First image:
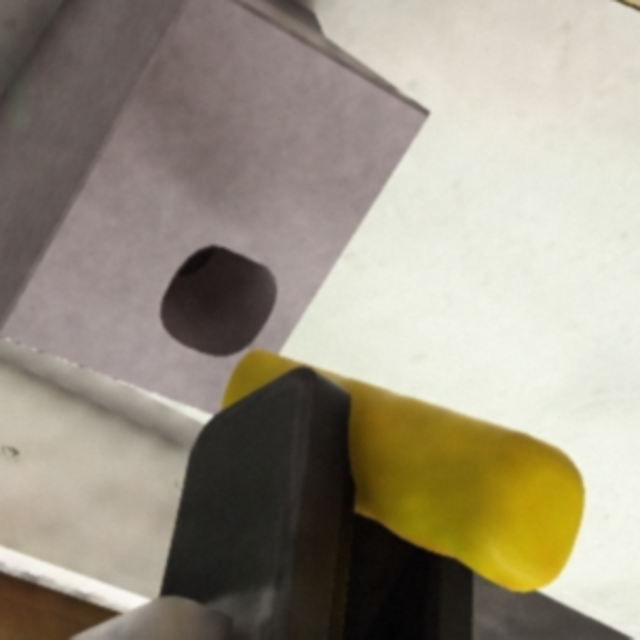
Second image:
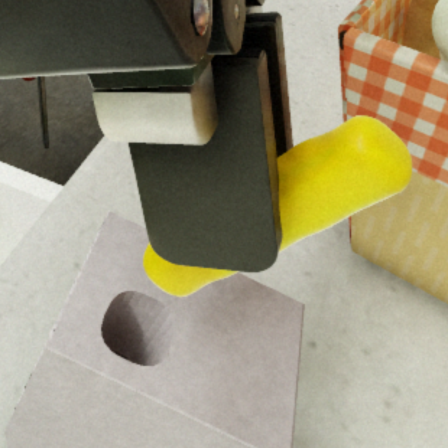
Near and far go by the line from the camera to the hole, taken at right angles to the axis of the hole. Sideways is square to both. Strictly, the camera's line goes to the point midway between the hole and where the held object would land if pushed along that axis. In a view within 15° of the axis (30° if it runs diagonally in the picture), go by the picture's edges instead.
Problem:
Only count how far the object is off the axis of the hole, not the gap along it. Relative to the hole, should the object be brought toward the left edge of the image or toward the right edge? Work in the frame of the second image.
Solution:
It should be brought toward the right edge.
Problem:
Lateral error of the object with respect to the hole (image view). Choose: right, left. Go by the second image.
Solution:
Left
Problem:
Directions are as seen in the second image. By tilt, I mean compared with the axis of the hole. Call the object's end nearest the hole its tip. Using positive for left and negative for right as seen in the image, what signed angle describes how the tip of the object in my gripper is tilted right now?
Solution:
21°
